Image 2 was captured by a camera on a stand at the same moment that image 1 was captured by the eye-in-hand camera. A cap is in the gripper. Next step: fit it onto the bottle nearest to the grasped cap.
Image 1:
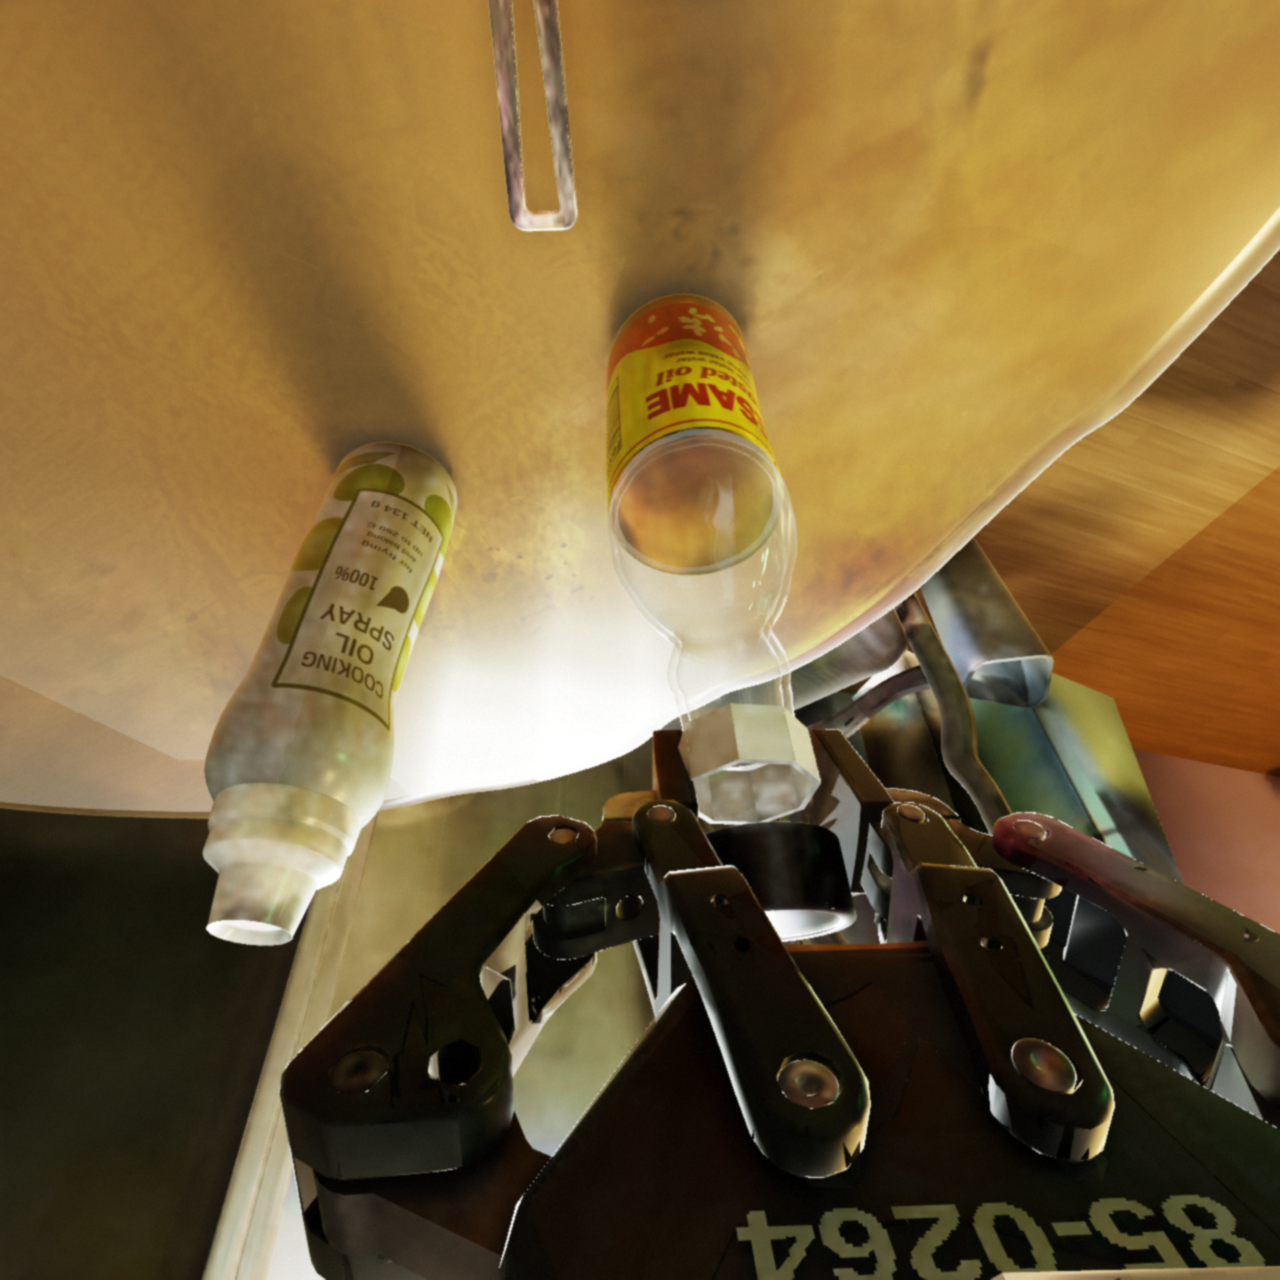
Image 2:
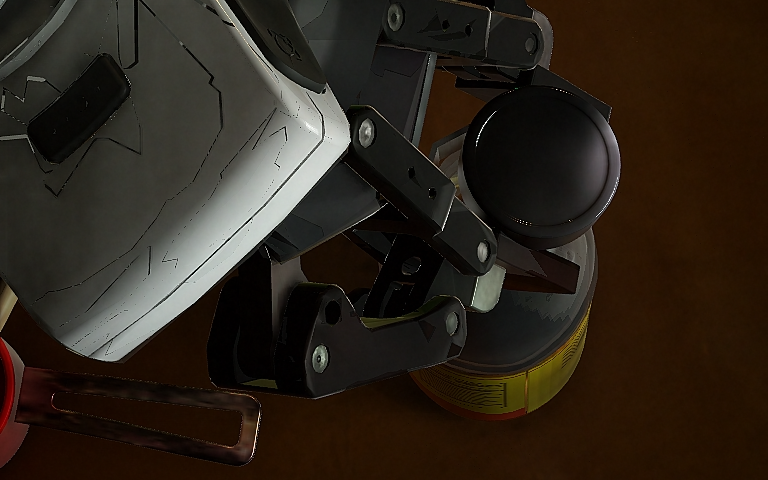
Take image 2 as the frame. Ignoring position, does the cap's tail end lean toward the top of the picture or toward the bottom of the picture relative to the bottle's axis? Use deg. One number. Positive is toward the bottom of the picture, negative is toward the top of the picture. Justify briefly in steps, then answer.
Leading end at (533, 175)
10 mm back along its center line: (538, 167)
If it were straight, that would be at (533, 166)
The difference has a component of 0.9 px toward the bottom of the picture
At about 4.3 px/mm, that's 0.9 / 4.3 = 0.2 mm
Its tail end leans asin(0.2 / 10) = 1° that way, so its leading end points toward the top of the picture
Answer: 1
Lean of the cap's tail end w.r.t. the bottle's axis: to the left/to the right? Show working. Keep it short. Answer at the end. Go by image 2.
Leading end at (533, 175)
10 mm back along its center line: (538, 167)
If it were straight, that would be at (533, 166)
The difference has a component of 5.4 px to the right
At about 4.42 px/mm, that's 5.4 / 4.42 = 1.2 mm
Its tail end leans asin(1.2 / 10) = 7° that way, so its leading end points to the left
Answer: right
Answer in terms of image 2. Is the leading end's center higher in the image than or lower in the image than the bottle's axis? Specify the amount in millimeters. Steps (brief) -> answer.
Leading end at (533, 175), bottle at (482, 183)
Gap along the axis ≈ 6.7 mm
Pushed straight on, it lands at (533, 181)
Its miss has a component of 0.8 px toward the top of the picture
Scale that way ≈ 4.21 px/mm
Offset = 0.8 / 4.21 = 0.2 mm
Answer: higher, 0.2 mm
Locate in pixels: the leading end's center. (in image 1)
(758, 846)
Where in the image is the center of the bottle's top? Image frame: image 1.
(750, 794)
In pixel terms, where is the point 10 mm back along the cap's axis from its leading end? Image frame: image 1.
(765, 893)
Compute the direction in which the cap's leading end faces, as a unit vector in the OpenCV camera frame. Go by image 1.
[-0.04, -0.82, 0.57]
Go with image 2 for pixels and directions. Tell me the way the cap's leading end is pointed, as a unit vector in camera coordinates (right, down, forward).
[-0.07, 0.17, 0.98]
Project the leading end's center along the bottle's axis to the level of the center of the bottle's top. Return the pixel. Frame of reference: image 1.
(753, 818)
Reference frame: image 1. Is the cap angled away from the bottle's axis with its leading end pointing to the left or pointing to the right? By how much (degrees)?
right, 1°
